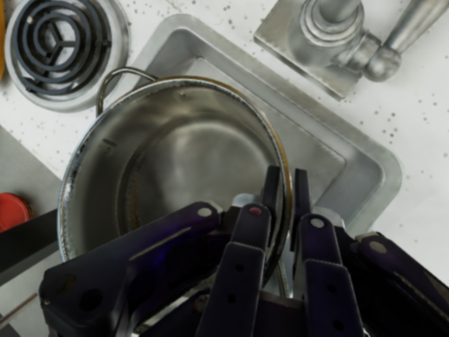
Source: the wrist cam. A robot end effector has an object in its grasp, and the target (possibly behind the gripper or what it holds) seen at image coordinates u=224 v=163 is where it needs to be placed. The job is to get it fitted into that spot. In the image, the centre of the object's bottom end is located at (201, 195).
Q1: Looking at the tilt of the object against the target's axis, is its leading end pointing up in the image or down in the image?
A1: down
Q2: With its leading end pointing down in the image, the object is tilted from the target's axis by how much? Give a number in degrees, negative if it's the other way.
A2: +20
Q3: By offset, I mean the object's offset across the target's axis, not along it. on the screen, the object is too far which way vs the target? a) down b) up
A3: a
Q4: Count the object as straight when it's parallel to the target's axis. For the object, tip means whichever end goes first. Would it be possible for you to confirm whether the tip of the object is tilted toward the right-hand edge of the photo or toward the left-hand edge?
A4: It is tilted toward the right-hand edge.
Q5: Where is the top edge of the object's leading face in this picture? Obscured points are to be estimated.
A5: (210, 126)
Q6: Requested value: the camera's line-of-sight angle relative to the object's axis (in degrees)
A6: 20 degrees
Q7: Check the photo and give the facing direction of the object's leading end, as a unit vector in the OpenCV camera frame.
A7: [0.26, 0.36, 0.90]
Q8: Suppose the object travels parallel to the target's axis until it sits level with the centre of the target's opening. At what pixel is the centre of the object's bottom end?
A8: (215, 179)
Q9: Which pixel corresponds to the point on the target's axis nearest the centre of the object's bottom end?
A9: (212, 175)
